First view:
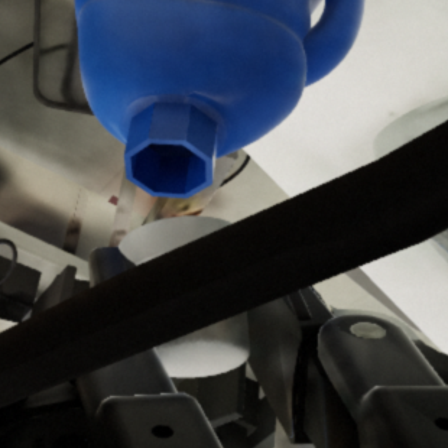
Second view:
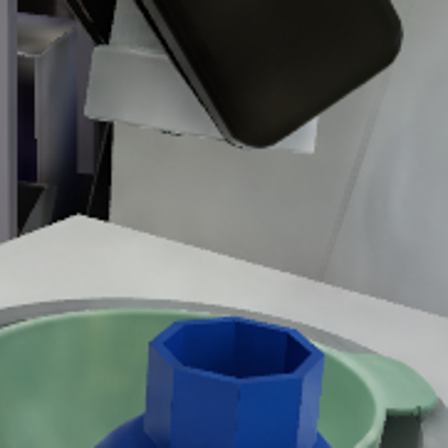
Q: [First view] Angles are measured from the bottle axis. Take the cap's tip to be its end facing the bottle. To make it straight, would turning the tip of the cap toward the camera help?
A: No

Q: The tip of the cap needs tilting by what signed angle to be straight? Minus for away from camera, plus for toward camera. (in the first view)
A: -9°

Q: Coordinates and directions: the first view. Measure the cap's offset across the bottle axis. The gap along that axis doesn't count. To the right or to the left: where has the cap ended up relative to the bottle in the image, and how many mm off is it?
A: To the right, 5.0 mm

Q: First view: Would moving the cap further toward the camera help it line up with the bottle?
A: No

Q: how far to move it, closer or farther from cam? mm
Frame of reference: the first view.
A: farther, 4.6 mm

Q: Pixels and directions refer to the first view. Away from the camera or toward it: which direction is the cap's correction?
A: Away from the camera.

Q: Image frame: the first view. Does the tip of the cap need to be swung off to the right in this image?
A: Yes.

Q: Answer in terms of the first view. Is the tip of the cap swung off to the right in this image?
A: No.

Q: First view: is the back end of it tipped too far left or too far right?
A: right
